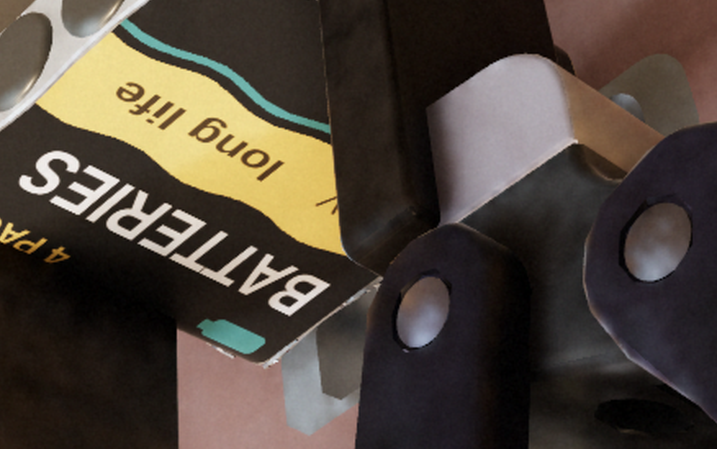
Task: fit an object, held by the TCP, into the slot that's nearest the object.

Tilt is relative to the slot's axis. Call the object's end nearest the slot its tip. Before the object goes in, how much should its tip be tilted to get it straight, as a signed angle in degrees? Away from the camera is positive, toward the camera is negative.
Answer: -1.8°

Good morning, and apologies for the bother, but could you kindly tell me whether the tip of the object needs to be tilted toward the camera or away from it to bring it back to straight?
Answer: Toward

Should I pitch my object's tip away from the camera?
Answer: No.

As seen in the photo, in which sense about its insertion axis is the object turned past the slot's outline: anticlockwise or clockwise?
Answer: anticlockwise

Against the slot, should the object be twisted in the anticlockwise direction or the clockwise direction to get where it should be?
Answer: clockwise

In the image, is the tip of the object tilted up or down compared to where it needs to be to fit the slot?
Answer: down

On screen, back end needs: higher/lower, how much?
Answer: Lower, 2.3°

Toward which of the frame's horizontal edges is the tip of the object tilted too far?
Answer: Toward the bottom edge

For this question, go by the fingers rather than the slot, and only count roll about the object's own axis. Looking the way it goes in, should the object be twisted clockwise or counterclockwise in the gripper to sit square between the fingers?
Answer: It should be twisted clockwise in the gripper.

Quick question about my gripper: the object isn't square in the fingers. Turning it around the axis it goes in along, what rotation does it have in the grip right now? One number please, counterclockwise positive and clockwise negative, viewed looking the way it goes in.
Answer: 2.2°

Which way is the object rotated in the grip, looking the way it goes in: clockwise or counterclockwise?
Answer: counterclockwise
